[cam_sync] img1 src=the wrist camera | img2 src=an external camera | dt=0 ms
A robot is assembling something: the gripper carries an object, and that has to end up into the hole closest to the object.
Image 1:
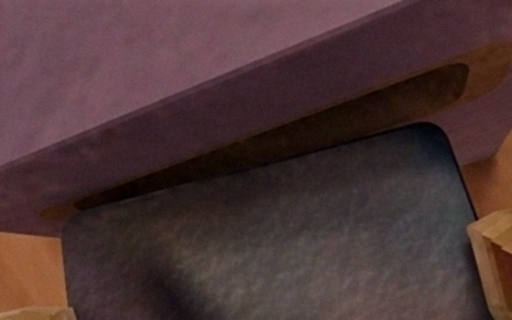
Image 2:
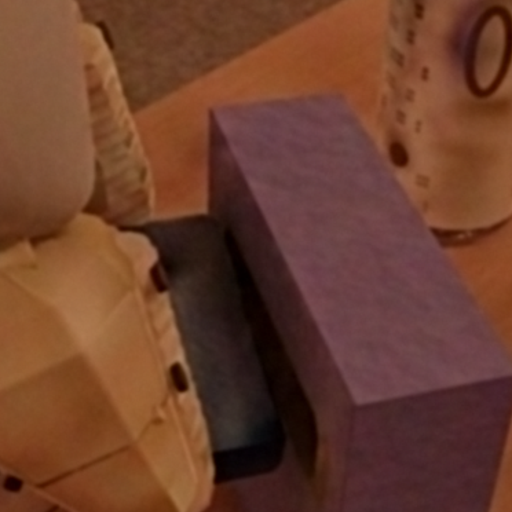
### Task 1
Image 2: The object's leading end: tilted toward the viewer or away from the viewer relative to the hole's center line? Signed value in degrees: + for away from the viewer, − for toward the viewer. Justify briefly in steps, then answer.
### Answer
If it were straight, the object would be seen about 77° from end-on
It's seen about 79° from end-on
Its tail end leans 79 - 77 = 2° away from the viewer, so its leading end points toward the viewer
Answer: -2
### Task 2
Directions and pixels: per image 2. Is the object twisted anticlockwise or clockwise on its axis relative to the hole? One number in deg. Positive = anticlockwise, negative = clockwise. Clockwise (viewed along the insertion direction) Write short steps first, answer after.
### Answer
Across its leading end, its midline runs from (216, 229) to (287, 453)
Matched to the hole, that would run from (216, 247) to (289, 436)
So it's rolled about 11° clockwise
Answer: -11
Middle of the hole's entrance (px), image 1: (262, 154)
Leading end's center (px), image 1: (247, 173)
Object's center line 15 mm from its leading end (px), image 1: (263, 242)
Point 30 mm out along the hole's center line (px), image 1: (300, 295)
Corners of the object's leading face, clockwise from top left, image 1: (58, 213), (436, 112), (421, 136), (93, 222)
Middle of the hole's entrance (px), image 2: (265, 344)
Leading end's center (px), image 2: (249, 333)
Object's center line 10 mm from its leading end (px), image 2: (213, 340)
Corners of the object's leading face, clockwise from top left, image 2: (217, 211), (290, 437), (285, 469), (216, 246)
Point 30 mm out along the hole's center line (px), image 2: (155, 363)
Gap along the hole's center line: 3.3 mm
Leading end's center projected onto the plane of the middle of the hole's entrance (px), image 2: (261, 331)
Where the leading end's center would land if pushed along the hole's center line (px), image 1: (243, 158)
